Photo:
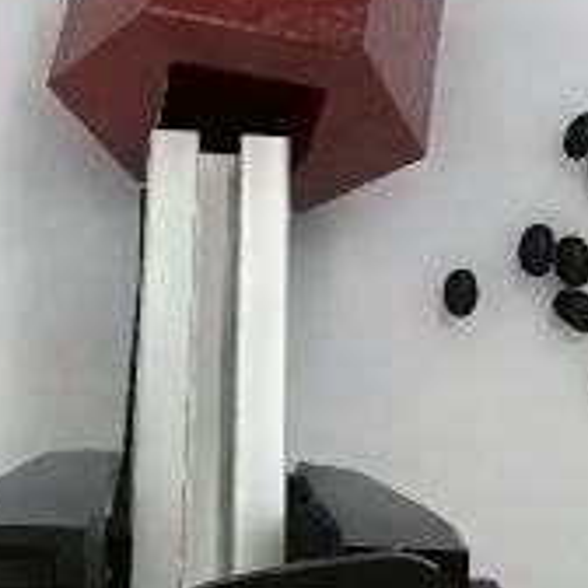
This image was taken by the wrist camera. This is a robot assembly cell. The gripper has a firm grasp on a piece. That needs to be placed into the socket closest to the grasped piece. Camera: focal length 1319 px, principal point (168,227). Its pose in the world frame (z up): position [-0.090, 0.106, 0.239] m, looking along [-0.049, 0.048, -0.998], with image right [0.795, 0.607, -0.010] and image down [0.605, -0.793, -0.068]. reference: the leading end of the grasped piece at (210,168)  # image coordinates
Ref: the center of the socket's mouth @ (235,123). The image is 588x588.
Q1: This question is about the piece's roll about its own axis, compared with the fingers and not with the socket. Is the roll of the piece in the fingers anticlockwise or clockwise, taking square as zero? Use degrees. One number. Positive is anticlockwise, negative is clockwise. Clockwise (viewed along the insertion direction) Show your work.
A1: Across its leading end, its midline runs from (141,165) to (279,172)
Square in the fingers, that would run from (141,166) to (280,171)
So it's rolled about 2° clockwise
Answer: -2
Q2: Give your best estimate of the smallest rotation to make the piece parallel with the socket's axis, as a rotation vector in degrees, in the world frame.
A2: [1, -3, -7]
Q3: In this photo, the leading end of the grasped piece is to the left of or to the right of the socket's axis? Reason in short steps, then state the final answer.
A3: Leading end at (210,168), socket at (235,123)
Gap along the axis ≈ 8.2 mm
Pushed straight in, it lands at (219,122)
Its miss has a component of 15.3 px to the left
Scale that way ≈ 6.55 px/mm
Offset = 15.3 / 6.55 = 2.3 mm
Answer: Left
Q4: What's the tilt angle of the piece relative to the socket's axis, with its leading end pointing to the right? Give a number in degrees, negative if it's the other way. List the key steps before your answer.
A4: Leading end at (210,168)
50 mm back along its center line: (200,499)
If it were straight, that would be at (149,492)
The difference has a component of 51.4 px to the right
At about 7.47 px/mm, that's 51.4 / 7.47 = 6.9 mm
Its back end leans asin(6.9 / 50) = 8° that way, so its leading end points to the left
Answer: -8
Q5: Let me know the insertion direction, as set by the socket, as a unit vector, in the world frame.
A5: [-0.41, 0.83, -0.37]
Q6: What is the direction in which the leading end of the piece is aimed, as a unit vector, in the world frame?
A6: [-0.53, 0.76, -0.36]
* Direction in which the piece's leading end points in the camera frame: [0.04, -0.90, 0.42]
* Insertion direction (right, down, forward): [0.18, -0.88, 0.43]
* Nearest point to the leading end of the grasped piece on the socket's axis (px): (226,170)
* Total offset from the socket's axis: 2.4 mm
